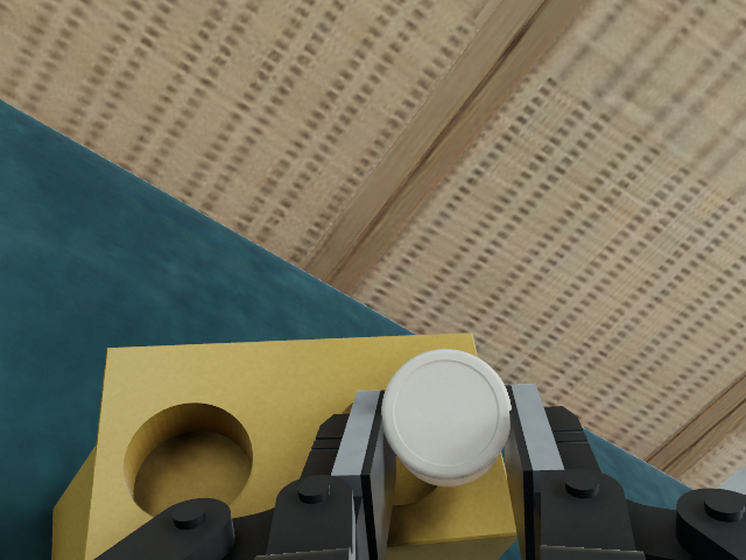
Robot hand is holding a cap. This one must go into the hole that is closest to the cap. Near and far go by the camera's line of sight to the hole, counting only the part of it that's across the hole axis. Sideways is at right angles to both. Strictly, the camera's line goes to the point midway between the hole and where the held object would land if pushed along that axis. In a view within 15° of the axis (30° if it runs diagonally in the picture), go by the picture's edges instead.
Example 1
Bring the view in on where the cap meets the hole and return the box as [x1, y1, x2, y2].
[230, 150, 640, 560]
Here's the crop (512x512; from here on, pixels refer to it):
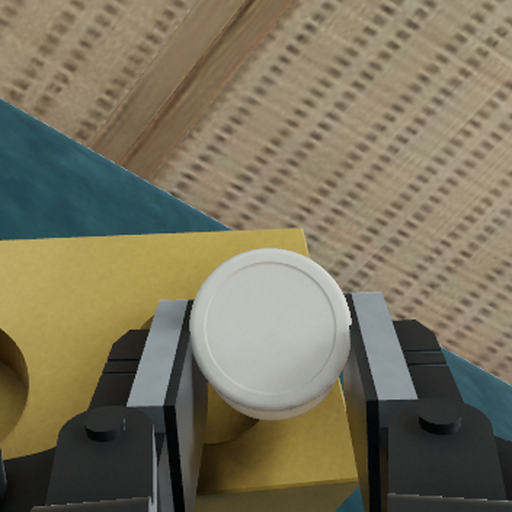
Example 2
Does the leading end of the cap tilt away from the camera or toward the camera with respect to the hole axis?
Away
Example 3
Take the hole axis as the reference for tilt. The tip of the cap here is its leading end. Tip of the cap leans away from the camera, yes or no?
Yes
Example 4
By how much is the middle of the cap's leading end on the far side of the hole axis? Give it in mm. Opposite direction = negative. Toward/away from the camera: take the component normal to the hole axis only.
5
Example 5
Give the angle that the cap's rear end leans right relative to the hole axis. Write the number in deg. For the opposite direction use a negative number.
-5.3
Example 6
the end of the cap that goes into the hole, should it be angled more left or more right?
left
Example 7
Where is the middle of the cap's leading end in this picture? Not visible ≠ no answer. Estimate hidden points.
(271, 349)
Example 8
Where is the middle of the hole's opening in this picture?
(201, 369)
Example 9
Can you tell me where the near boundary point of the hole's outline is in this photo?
(171, 435)
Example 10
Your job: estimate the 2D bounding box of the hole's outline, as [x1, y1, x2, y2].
[126, 301, 274, 443]
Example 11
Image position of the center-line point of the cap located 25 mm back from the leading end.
(269, 327)
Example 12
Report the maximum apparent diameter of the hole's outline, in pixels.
151 px
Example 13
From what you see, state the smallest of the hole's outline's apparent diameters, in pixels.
138 px
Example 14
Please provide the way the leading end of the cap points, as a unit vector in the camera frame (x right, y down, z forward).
[0.11, 0.33, 0.94]
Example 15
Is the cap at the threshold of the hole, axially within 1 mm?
No
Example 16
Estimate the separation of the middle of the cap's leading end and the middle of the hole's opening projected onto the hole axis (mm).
9 mm
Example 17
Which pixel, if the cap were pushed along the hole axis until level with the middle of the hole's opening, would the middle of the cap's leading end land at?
(261, 370)
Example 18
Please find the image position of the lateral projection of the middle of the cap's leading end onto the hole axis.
(209, 347)
